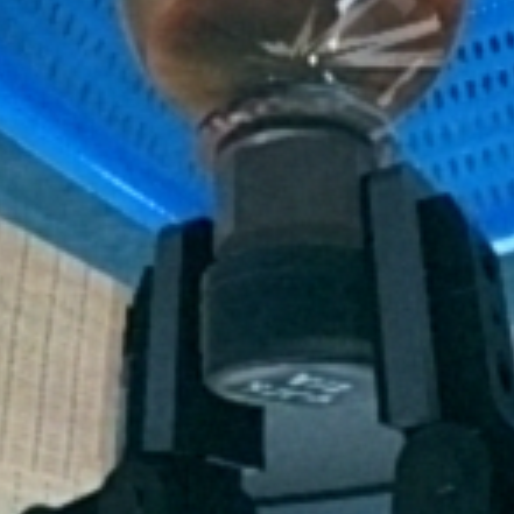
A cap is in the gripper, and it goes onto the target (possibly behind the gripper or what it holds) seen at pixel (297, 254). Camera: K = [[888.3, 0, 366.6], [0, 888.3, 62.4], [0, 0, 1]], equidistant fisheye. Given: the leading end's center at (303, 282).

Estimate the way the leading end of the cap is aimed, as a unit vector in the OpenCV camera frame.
[-0.06, -0.82, 0.57]
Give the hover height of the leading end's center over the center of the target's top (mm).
3.0
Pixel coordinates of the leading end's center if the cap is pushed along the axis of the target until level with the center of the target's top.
(302, 263)
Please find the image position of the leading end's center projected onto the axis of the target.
(297, 273)
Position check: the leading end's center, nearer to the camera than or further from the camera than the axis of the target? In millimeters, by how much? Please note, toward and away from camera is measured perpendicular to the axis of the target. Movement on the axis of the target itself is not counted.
3.3 mm further
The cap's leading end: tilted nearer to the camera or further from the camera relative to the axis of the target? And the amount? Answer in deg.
1° nearer
